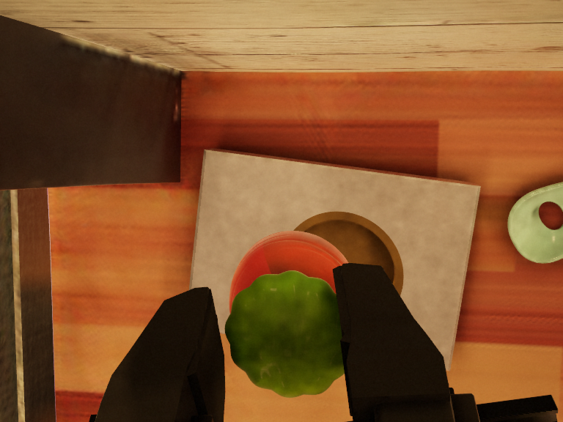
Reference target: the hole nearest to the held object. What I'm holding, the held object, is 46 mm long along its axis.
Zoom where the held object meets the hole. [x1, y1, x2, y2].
[190, 112, 500, 422]
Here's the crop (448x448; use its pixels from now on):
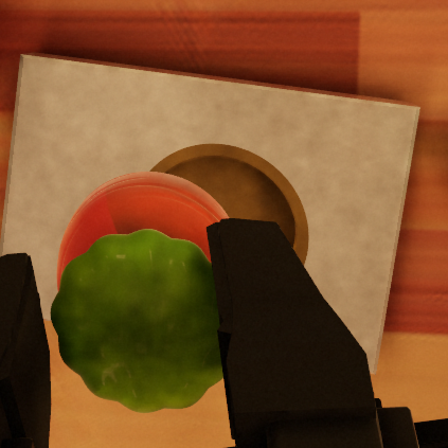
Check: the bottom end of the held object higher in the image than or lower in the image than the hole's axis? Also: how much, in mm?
7 mm higher
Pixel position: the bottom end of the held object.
(149, 261)
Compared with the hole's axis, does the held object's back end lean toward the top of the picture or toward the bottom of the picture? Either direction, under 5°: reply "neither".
neither
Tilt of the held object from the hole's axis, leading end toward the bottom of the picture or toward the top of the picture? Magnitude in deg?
0.7° down
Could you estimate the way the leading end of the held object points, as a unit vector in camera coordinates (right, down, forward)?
[0.05, -0.11, 0.99]
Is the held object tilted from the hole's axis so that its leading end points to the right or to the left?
Left
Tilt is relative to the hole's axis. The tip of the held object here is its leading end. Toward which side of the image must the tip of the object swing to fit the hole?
Right
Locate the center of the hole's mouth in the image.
(214, 235)
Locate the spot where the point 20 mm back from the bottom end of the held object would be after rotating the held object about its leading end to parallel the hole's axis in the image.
(137, 287)
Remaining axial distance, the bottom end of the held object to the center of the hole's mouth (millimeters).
Unclear from nearly end-on: probably 37 to 64 mm. A look from the side would help.
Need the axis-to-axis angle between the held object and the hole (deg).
4.9
